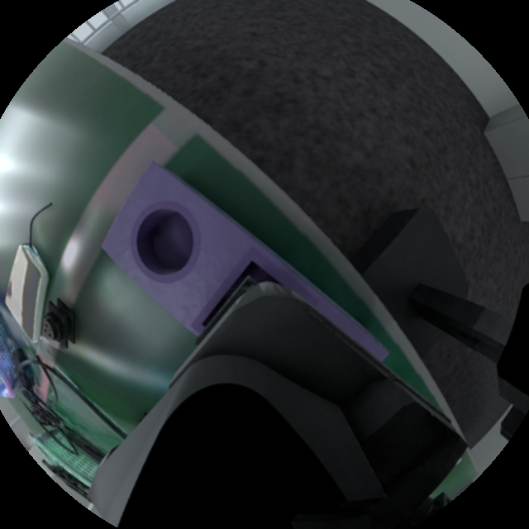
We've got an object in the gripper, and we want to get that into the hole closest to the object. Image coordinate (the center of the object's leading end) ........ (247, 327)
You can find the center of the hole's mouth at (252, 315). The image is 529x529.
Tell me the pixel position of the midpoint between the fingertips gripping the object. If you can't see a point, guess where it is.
(257, 352)

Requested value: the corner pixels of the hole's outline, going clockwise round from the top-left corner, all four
(252, 260), (306, 304), (252, 361), (201, 324)

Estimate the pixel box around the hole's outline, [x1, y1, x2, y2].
[201, 260, 306, 361]

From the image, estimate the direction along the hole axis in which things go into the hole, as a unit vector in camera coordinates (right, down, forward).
[0.02, -0.13, 0.99]

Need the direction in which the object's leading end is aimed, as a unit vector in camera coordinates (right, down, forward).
[-0.21, -0.24, 0.95]

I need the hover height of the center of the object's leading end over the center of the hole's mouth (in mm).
8.0

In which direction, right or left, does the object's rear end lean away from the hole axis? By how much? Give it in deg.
13.8° right

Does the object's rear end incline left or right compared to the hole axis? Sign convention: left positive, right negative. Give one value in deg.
-13.8

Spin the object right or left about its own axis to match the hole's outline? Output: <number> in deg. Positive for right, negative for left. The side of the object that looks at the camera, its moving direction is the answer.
-1.1

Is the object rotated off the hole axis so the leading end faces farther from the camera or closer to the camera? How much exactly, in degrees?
3.5° closer

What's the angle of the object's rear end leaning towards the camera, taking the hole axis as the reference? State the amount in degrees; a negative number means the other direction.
-3.5

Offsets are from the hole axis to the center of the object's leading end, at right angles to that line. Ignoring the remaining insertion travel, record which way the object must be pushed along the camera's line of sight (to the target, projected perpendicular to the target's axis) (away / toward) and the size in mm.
Toward, 5.3 mm

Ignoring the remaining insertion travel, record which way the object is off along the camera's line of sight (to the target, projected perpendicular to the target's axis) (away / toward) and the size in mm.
Away, 5.3 mm

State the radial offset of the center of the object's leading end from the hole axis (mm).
5.5
